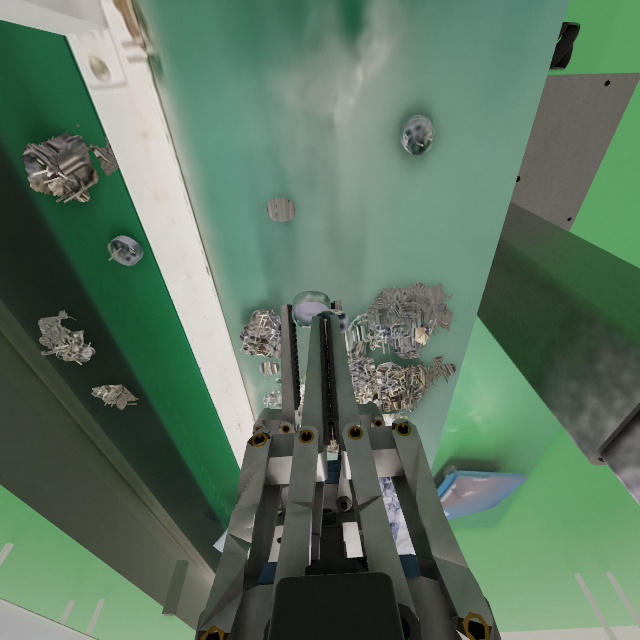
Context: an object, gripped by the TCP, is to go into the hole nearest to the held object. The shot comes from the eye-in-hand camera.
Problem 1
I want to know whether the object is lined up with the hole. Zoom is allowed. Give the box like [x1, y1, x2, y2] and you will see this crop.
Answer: [280, 250, 410, 380]
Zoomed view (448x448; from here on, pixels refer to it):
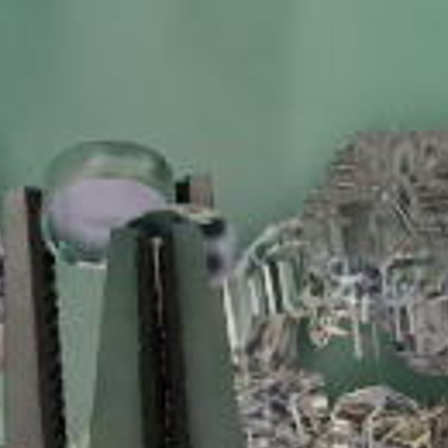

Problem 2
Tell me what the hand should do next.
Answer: Shift the object 12.9 mm to the left and 2.0 mm nearer to the camera. Then slide it straight in.

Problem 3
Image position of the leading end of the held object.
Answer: [177, 248]

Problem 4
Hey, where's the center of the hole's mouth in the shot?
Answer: [108, 223]

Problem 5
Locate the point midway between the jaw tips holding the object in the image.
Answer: [159, 281]

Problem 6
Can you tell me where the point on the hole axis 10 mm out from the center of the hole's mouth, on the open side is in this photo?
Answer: [109, 253]

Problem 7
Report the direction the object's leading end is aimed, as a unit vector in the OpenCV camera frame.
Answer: [-0.02, -0.57, 0.82]

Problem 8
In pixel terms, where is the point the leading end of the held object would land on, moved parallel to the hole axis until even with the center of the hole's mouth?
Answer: [175, 228]
